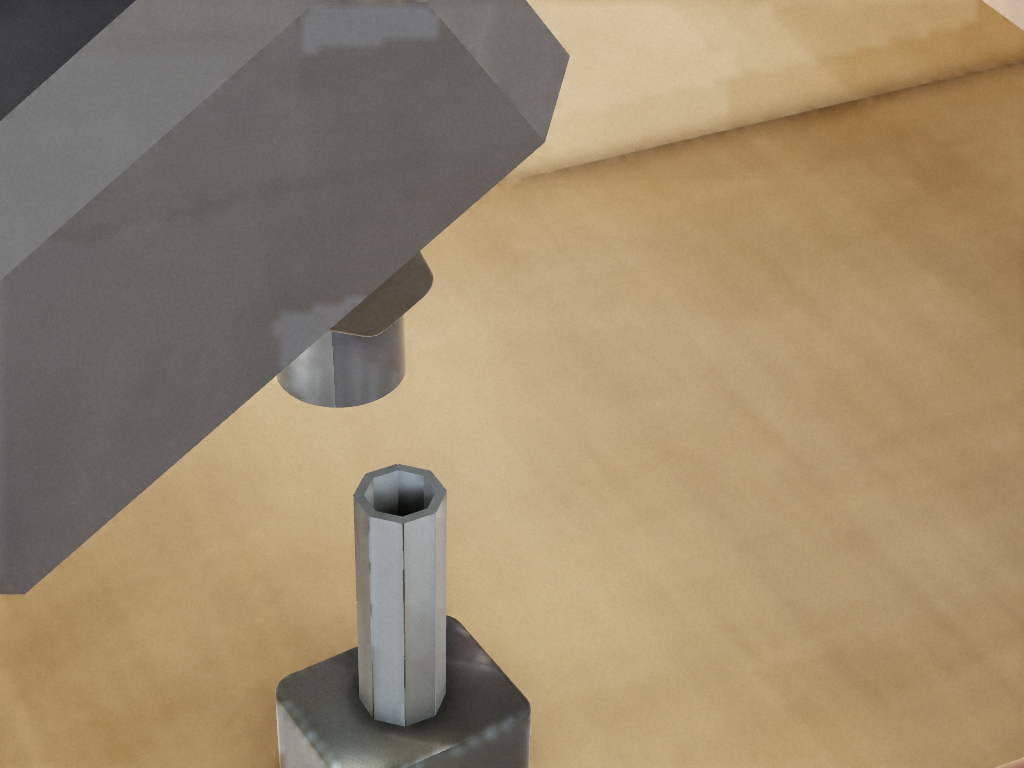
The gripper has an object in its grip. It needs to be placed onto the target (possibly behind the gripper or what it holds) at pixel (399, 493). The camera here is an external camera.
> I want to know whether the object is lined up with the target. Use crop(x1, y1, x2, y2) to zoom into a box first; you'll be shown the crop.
crop(210, 260, 600, 650)
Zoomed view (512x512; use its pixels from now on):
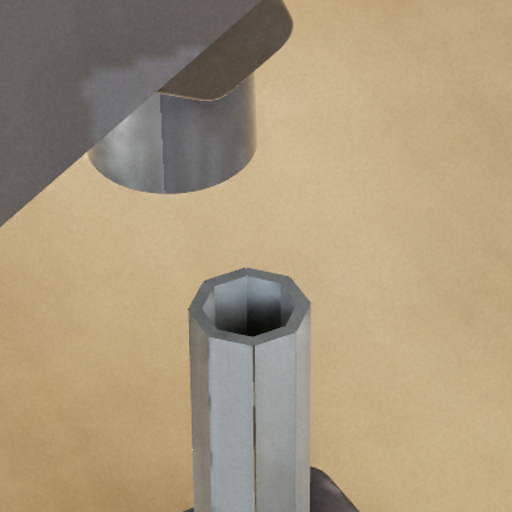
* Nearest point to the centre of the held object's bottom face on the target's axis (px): [246, 114]
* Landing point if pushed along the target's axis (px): [178, 332]
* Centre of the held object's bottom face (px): [171, 140]
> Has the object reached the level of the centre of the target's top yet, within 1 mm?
No
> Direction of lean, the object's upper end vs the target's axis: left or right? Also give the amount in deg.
Left, 1°
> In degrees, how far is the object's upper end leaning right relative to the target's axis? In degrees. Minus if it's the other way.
-1
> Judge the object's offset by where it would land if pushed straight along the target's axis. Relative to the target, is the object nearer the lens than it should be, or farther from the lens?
Nearer
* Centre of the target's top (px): [249, 305]
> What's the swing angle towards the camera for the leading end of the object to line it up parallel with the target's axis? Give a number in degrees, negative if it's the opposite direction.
1
